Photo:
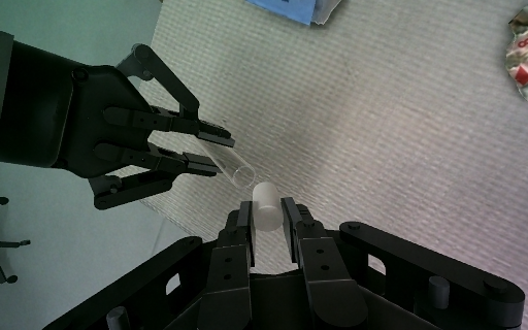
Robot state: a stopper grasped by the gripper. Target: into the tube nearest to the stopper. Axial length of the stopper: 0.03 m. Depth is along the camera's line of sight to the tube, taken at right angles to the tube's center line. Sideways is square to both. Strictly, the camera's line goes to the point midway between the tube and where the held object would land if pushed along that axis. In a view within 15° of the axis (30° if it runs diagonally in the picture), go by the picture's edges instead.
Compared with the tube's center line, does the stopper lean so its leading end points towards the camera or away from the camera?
Away
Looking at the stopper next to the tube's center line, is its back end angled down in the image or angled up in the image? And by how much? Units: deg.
21° down
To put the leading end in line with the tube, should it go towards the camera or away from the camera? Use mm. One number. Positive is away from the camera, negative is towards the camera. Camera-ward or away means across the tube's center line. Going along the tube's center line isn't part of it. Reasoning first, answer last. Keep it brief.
Leading end at (264, 191), tube at (244, 177)
Gap along the axis ≈ 33.5 mm
Pushed straight in, it lands at (244, 171)
Its miss has a component of 5.0 px towards the camera
Scale that way ≈ 1.02 px/mm
Offset = 5.0 / 1.02 = 4.9 mm
So: +4.9
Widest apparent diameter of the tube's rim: 22 px
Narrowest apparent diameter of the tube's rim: 18 px
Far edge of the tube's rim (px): (251, 183)
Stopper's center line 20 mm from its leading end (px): (266, 209)
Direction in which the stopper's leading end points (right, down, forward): [-0.06, -0.47, 0.88]
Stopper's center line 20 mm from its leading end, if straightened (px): (280, 206)
